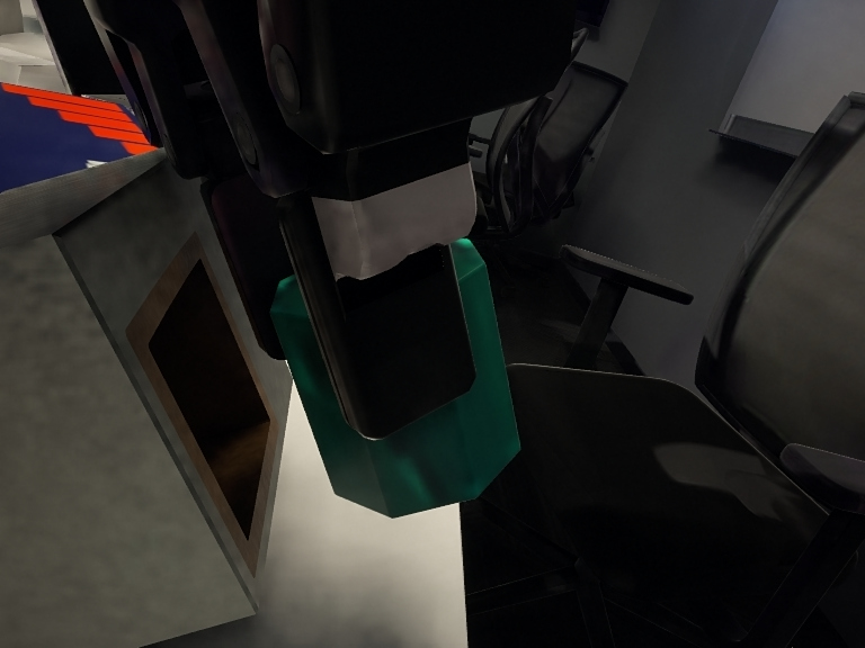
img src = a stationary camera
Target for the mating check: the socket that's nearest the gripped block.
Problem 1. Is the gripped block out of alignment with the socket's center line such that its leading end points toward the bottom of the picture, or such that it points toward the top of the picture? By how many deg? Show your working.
Leading end at (306, 389)
30 mm back along its center line: (457, 350)
If it were straight, that would be at (456, 347)
The difference has a component of 3.4 px toward the bottom of the picture
At about 5.17 px/mm, that's 3.4 / 5.17 = 0.7 mm
Its back end leans asin(0.7 / 30) = 1° that way, so its leading end points toward the top of the picture
=> up, 1 deg
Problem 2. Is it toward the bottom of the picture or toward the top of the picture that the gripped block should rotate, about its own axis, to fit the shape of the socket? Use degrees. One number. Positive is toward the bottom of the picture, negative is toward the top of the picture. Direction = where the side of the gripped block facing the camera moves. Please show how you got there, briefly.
Across its leading end, its midline runs from (273, 294) to (335, 472)
Matched to the socket, that would run from (272, 296) to (335, 469)
So it's rolled about 3° toward the top of the picture
=> 3
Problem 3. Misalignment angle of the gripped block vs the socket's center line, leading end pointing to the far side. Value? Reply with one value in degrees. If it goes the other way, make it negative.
0
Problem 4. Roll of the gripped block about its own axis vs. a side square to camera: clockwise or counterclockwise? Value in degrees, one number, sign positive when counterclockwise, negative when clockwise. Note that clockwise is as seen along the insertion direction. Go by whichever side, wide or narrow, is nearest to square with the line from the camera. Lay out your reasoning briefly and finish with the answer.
Across its leading end, its midline runs from (273, 294) to (335, 472)
Square to the camera, that would run from (282, 289) to (331, 490)
So it's rolled about 26° counterclockwise
=> 26
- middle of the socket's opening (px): (222, 389)
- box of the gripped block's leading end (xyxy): [266, 279, 337, 501]
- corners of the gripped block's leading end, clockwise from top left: (279, 279), (337, 447), (334, 501), (266, 313)
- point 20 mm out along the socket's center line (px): (322, 361)
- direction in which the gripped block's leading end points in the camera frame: [-0.97, 0.25, -0.02]
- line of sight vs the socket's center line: 71 deg
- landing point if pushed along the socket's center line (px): (228, 411)
